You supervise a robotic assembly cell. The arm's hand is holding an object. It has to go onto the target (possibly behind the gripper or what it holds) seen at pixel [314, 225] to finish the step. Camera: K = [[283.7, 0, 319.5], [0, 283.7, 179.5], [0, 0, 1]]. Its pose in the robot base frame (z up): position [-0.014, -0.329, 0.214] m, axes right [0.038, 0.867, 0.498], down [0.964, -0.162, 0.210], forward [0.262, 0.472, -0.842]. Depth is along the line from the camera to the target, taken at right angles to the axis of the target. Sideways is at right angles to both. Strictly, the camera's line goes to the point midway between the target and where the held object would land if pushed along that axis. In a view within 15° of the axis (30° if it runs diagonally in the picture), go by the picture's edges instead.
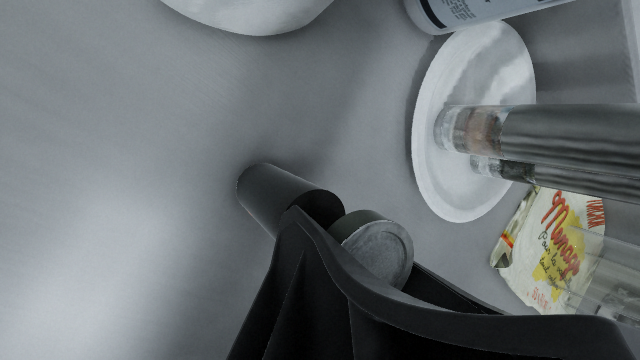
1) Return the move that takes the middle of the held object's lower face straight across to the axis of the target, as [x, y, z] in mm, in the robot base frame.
[0.3, -0.1, 0.0]
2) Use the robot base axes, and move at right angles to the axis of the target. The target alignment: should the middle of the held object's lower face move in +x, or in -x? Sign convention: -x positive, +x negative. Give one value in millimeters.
-0.3
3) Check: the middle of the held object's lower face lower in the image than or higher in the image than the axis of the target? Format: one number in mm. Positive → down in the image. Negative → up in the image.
-0.3
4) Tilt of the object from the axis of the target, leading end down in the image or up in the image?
up
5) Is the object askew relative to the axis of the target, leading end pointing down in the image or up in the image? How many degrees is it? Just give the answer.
up, 4°
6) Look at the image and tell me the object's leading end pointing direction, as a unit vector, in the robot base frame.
[-0.02, 0.06, -1.00]
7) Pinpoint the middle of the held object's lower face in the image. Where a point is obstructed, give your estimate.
(356, 254)
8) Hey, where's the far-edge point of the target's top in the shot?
(338, 242)
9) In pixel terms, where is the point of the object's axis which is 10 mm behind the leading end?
(370, 266)
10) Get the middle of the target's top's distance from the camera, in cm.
15.3 cm
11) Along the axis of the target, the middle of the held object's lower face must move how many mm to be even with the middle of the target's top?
36.3 mm
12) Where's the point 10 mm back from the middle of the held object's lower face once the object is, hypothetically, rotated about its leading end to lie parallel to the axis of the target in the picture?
(371, 265)
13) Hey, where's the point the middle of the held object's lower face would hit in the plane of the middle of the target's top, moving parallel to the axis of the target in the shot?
(315, 225)
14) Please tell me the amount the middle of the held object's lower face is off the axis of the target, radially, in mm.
0.4 mm
